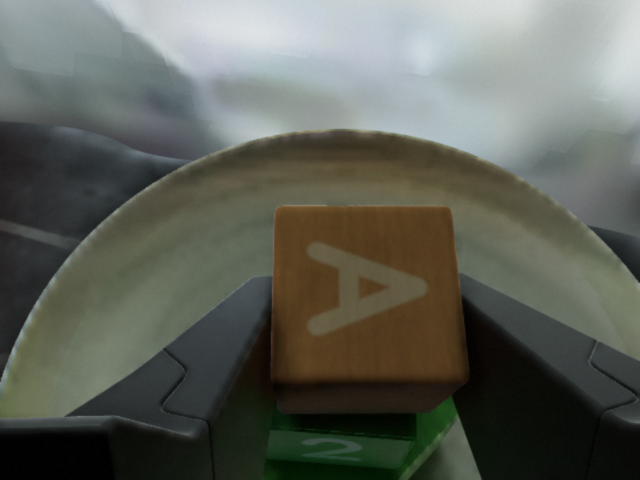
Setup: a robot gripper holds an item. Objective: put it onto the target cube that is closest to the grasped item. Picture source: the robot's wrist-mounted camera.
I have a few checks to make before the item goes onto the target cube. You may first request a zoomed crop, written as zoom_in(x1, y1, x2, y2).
zoom_in(190, 130, 540, 480)
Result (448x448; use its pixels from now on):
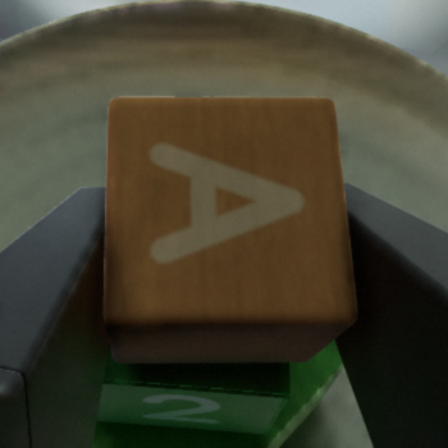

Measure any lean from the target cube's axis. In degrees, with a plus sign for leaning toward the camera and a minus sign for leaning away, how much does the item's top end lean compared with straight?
+6°

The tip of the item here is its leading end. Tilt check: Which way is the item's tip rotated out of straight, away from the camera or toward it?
The tip is rotated 6° away from the camera.

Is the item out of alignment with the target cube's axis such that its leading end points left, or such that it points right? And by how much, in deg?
2 degrees left

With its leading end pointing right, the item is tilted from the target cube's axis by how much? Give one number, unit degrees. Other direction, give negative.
-2

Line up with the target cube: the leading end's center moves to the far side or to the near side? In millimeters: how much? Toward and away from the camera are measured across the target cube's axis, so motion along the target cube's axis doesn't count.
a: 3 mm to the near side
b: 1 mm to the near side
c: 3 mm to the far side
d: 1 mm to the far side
a

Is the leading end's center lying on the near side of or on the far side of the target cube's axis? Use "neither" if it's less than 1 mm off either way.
Far side

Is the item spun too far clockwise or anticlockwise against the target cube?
anticlockwise

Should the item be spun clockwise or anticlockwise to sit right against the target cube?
clockwise
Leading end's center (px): (208, 266)
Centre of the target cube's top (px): (189, 288)
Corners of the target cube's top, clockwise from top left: (101, 191), (290, 204), (291, 399), (76, 382)
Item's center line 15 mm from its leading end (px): (217, 236)
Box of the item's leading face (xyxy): [111, 177, 312, 365]
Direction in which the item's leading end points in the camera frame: [-0.03, 0.41, 0.91]
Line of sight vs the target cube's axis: 20 degrees
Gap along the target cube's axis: 3 mm
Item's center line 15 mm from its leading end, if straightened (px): (215, 225)
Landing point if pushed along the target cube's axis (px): (207, 272)
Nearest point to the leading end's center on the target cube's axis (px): (190, 282)
